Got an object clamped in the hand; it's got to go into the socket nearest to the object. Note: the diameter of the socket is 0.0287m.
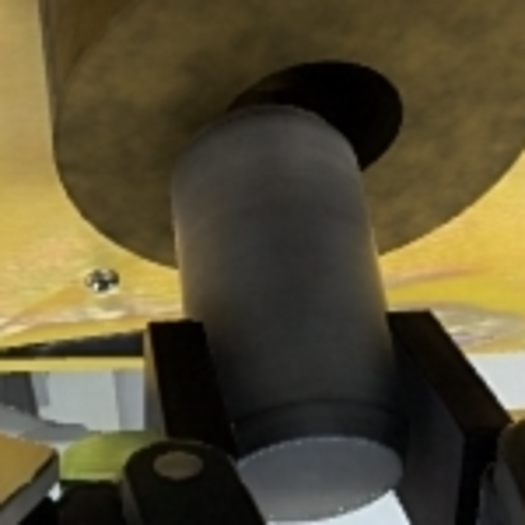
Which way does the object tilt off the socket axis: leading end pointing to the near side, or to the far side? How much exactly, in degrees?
2° to the far side

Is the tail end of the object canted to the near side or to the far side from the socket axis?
near side

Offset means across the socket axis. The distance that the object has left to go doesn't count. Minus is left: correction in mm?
8 mm

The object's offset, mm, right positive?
-8 mm

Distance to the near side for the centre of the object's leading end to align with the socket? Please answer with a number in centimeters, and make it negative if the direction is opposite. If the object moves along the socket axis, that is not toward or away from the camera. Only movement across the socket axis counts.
+0.1

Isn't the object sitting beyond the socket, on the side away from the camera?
Yes
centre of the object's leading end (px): [261, 159]
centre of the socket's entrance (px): [310, 129]
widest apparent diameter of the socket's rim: 191 px
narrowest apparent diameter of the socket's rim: 125 px
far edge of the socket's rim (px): [323, 187]
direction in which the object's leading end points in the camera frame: [-0.02, -0.77, 0.64]
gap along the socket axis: 0.2 cm
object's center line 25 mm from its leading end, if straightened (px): [292, 297]
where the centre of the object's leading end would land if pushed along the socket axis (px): [258, 148]
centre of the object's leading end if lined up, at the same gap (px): [313, 140]
